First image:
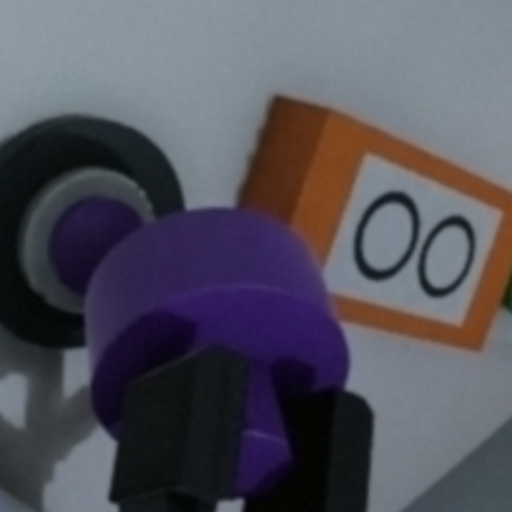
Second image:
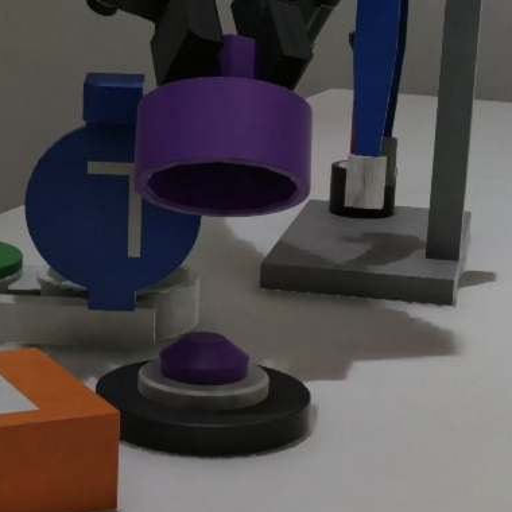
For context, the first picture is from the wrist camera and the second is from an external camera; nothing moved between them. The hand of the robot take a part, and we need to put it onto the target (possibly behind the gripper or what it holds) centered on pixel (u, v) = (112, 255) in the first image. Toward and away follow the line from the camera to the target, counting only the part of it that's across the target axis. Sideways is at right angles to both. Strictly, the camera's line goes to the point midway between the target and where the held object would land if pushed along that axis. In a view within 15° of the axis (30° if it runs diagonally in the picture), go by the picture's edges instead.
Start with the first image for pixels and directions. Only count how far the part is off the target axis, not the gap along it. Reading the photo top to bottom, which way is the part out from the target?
Toward the top
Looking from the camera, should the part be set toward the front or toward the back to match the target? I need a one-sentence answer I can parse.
It should be set toward the back.
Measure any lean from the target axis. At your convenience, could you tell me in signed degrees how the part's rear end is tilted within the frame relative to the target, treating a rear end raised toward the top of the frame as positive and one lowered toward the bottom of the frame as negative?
-30°
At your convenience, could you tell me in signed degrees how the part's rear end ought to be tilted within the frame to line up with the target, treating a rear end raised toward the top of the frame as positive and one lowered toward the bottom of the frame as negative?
+30°
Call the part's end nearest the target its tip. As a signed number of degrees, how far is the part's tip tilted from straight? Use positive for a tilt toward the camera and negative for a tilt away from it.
-7°
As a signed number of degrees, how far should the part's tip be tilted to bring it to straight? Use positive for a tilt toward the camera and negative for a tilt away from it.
+7°
